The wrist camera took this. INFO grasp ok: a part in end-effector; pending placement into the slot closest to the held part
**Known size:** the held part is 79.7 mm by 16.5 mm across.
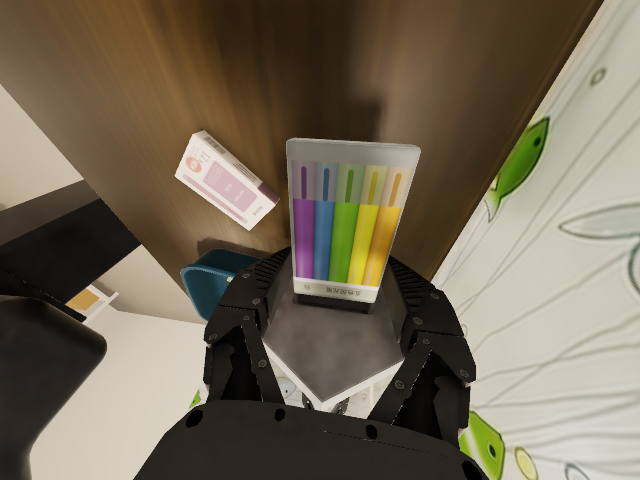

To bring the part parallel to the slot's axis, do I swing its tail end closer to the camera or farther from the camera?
Closer

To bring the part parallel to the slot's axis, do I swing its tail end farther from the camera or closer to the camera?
Closer

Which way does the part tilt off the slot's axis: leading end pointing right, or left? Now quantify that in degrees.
Left, 0.4°
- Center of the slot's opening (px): (333, 299)
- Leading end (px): (333, 292)
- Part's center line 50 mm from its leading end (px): (338, 253)
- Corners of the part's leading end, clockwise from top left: (297, 282), (372, 291), (374, 304), (293, 293)
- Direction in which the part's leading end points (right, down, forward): [-0.04, 0.84, 0.55]
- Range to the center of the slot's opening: 20.9 cm
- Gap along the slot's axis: 14 mm
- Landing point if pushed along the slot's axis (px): (333, 300)
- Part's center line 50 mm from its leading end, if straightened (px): (337, 259)
